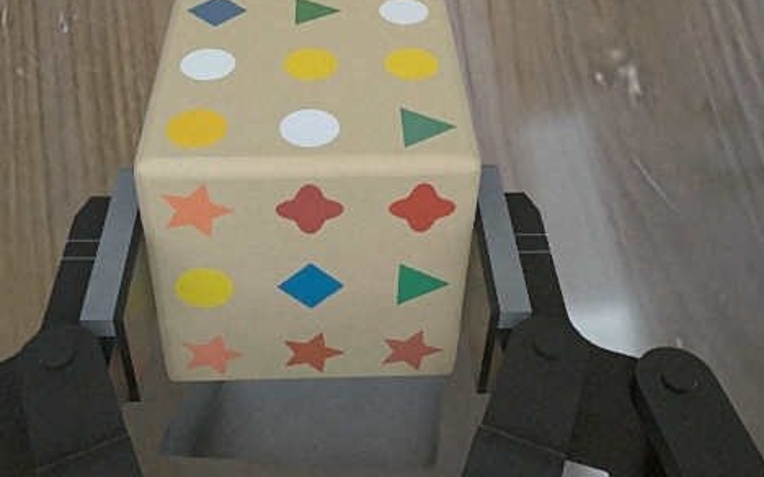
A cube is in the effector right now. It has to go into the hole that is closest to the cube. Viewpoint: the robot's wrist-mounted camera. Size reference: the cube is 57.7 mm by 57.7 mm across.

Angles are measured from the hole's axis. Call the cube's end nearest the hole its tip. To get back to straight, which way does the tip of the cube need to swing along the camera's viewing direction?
Toward the camera

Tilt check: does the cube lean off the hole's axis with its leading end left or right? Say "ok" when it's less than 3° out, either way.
ok

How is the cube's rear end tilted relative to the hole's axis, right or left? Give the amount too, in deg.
right, 2°

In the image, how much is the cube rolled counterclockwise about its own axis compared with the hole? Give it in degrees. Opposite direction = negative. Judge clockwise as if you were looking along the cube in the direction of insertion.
10

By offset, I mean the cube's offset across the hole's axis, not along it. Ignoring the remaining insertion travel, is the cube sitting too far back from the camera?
No.

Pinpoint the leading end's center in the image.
[312, 274]

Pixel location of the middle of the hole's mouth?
[317, 378]

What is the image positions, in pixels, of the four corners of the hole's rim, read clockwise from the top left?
[229, 310], [447, 318], [436, 470], [153, 454]

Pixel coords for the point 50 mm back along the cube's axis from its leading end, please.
[310, 96]

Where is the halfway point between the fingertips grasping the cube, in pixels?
[310, 207]

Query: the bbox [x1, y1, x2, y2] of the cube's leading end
[168, 187, 453, 385]

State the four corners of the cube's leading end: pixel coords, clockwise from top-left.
[199, 189], [426, 187], [453, 378], [168, 385]

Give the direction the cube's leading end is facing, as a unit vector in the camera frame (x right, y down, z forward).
[-0.04, 0.81, 0.59]

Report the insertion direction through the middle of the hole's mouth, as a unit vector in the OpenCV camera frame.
[0.03, 0.96, 0.27]

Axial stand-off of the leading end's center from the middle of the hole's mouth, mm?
29 mm

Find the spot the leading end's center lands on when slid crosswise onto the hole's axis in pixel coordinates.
[311, 268]

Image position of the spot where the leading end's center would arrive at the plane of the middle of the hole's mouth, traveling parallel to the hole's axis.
[318, 385]

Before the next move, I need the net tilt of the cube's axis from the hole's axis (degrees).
21°
